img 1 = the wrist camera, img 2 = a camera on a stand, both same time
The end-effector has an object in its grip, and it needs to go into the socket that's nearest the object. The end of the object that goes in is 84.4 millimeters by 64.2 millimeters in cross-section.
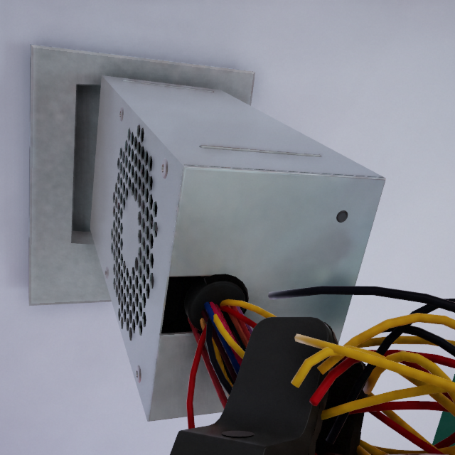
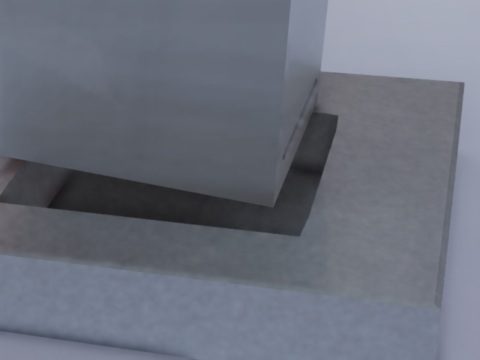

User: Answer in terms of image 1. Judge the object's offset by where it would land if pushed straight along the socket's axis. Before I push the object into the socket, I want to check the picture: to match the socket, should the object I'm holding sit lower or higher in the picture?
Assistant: lower

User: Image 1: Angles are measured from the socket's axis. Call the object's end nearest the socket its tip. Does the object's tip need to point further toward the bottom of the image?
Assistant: Yes

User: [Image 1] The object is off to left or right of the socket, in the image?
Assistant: Right

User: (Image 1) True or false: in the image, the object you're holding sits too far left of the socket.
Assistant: False

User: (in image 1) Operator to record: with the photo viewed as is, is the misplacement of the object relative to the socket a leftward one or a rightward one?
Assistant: Rightward
